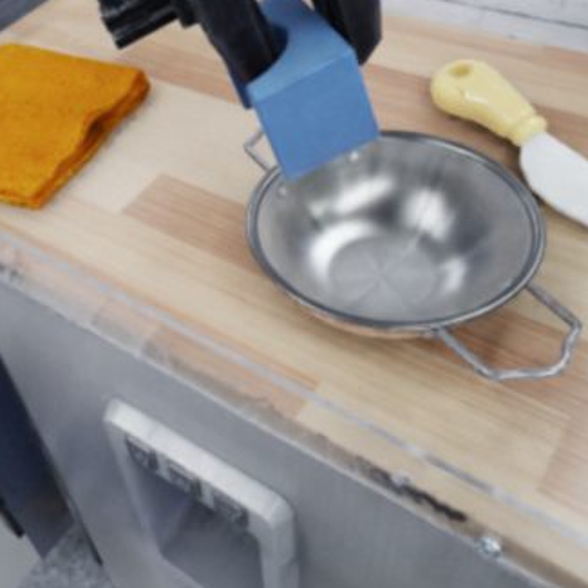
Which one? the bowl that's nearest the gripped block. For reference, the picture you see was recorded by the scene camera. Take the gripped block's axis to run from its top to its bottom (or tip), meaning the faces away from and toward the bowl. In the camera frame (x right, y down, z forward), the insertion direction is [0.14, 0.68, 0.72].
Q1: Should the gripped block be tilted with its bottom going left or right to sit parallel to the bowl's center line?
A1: left
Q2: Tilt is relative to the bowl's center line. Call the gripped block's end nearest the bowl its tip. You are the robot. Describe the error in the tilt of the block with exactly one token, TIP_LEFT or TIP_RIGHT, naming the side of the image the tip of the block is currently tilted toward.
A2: TIP_RIGHT
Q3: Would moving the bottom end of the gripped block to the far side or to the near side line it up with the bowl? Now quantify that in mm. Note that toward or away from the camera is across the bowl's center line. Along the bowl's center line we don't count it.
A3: 6.1 mm to the near side
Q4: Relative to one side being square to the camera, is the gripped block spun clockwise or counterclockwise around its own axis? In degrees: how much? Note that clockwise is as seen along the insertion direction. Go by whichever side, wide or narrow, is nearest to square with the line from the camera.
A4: 6.3° counterclockwise
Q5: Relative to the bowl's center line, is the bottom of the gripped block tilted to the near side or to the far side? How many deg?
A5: 1.3° to the near side
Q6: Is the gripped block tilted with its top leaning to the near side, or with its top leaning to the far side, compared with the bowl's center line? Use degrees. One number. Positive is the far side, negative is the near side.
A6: 1.3
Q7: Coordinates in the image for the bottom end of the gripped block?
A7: (303, 117)
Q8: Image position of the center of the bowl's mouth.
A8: (388, 217)
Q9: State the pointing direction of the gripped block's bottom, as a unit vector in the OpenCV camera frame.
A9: [0.44, 0.68, 0.59]
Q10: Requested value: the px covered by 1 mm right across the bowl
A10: 3.1
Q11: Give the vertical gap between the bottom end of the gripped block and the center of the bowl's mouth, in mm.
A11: 36.5
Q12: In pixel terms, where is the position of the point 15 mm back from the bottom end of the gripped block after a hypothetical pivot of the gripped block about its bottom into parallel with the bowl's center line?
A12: (303, 76)
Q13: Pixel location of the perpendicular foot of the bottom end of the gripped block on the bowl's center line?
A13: (399, 129)
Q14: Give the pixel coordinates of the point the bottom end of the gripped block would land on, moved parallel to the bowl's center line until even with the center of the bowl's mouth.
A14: (303, 202)
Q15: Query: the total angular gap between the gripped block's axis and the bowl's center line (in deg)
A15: 18.5
